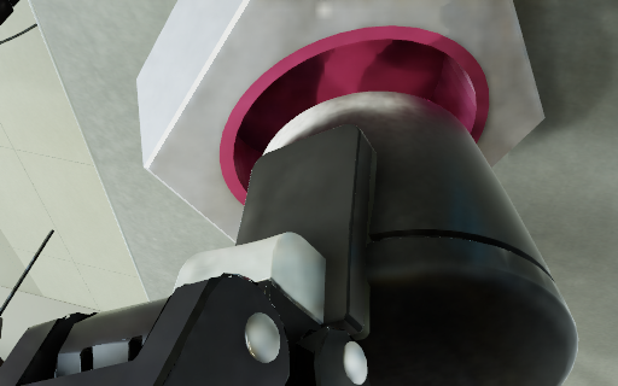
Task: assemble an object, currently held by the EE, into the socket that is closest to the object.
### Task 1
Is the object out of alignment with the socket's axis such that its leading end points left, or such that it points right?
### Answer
Right
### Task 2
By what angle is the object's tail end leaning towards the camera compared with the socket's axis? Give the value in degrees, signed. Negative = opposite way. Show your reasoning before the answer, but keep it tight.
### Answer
If it were straight, the object would be seen about 52° from end-on
It's seen about 44° from end-on
Its tail end leans 52 - 44 = 8° towards the camera, so its leading end points away from the camera
=> +8
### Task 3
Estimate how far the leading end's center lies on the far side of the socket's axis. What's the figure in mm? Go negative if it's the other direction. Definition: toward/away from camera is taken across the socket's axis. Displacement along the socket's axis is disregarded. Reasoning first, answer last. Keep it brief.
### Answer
Leading end at [366, 180], socket at [357, 142]
Gap along the axis ≈ 8.6 mm
Pushed straight in, it lands at [356, 153]
Its miss has a component of 9.8 px away from the camera
Scale that way ≈ 2.8 px/mm
Offset = 9.8 / 2.8 = 3.5 mm
=> +3.5
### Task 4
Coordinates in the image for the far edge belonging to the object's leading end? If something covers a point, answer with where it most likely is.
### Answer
[390, 247]
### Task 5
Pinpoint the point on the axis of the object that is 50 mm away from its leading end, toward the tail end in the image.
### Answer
[402, 378]
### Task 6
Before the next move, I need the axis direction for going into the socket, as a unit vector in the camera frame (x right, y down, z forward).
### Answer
[-0.22, -0.75, 0.62]
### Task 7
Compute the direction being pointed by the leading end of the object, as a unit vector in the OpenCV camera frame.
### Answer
[-0.06, -0.70, 0.72]
